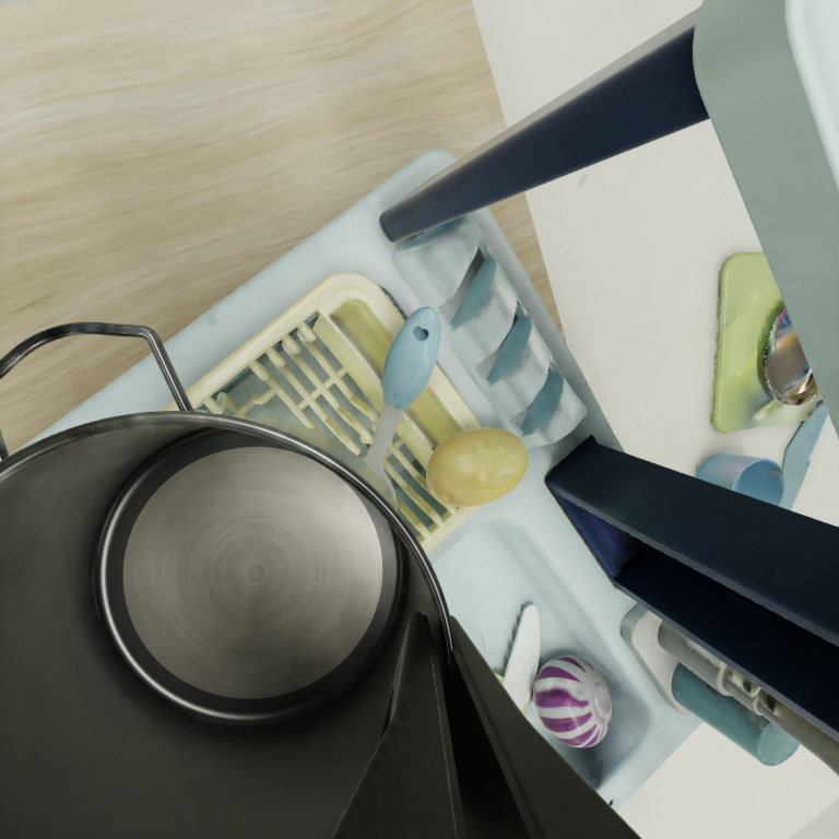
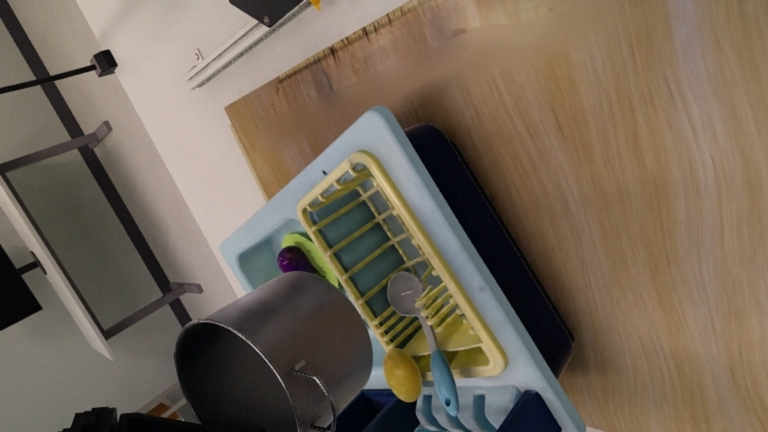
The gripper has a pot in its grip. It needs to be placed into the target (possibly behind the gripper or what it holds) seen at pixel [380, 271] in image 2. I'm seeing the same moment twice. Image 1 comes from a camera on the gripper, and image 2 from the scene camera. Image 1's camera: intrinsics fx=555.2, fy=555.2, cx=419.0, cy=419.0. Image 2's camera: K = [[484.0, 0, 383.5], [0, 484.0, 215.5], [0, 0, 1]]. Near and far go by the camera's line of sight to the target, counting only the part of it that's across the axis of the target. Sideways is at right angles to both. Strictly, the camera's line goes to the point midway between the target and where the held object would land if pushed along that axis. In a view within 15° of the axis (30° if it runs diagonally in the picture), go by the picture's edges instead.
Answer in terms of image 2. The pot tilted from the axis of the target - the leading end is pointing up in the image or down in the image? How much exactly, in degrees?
down, 1°
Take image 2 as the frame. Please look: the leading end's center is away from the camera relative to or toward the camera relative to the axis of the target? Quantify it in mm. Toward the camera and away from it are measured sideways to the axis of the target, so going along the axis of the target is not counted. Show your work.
Image 2: leading end at (317, 333), target at (380, 271)
Image 1: leading end at (256, 572), target at (268, 525)
Let g be the gap along the axis, d the offset away from image 2's camera, and s the offset downward in image 2
s ≈ 7.0 mm
In image 2 it looks 57.5 mm out along the axis: 0.84 g + 0.55 d - 0.01 s = 57.5
In image 1 it looks -5.7 mm across the axis (right is positive): 0.65 d + 0.76 s = -5.7
Solving: g = 79.6 mm, d = -17.0 mm
Final answer: toward, 17.0 mm
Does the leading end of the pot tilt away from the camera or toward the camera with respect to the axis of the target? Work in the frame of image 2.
away
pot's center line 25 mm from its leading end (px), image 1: (237, 601)
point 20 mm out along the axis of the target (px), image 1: (271, 543)
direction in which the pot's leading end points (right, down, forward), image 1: [-0.10, -0.01, 0.99]
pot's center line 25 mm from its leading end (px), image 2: (291, 353)
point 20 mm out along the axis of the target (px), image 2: (362, 284)
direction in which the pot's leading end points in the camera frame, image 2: [0.52, -0.30, 0.80]
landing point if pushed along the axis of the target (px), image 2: (395, 270)
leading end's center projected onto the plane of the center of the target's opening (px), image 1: (248, 490)
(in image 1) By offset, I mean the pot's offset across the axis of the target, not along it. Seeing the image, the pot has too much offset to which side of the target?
The left
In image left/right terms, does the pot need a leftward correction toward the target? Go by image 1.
No
